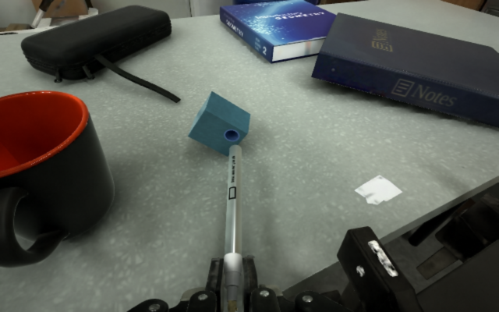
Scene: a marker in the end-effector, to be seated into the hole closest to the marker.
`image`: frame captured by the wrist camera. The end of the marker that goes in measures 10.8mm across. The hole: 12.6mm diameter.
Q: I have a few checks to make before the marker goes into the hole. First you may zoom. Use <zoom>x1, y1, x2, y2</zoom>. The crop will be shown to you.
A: <zoom>190, 100, 290, 200</zoom>
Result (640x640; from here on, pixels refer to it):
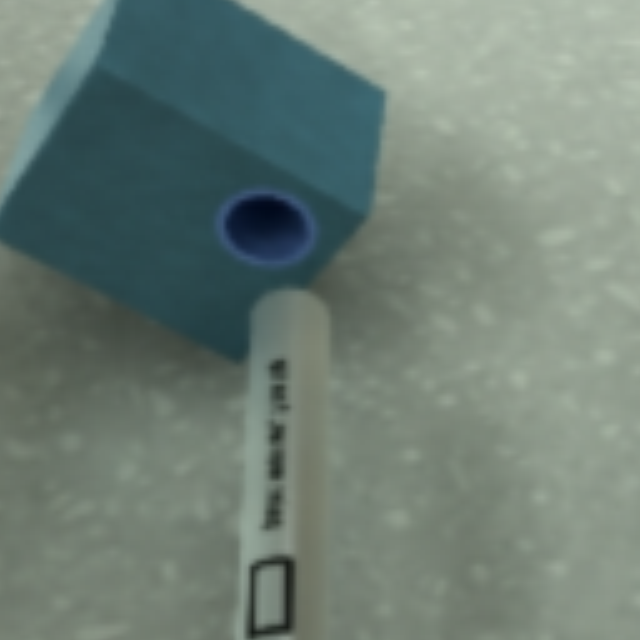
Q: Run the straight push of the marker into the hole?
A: Not yet. Swing the marker's back end 6 degrees left, pivoting on its leading end. Shift the marker 5.6 mm left and 3.4 mm to the far side. Then guide it straight in.
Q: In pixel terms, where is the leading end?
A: [290, 312]
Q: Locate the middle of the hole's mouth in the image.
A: [266, 228]
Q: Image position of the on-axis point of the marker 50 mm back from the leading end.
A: [284, 599]
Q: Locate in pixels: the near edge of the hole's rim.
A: [272, 196]
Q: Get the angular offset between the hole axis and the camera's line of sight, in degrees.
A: 41 degrees
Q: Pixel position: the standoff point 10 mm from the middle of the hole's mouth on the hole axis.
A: [258, 272]
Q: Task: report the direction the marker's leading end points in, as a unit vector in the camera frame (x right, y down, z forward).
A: [-0.03, -0.70, 0.71]
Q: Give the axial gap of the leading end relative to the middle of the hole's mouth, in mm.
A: 20.6 mm
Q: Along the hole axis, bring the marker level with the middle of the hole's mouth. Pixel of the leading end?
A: [306, 218]
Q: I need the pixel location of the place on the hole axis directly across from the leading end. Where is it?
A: [248, 322]
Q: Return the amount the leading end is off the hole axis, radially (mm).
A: 6.5 mm
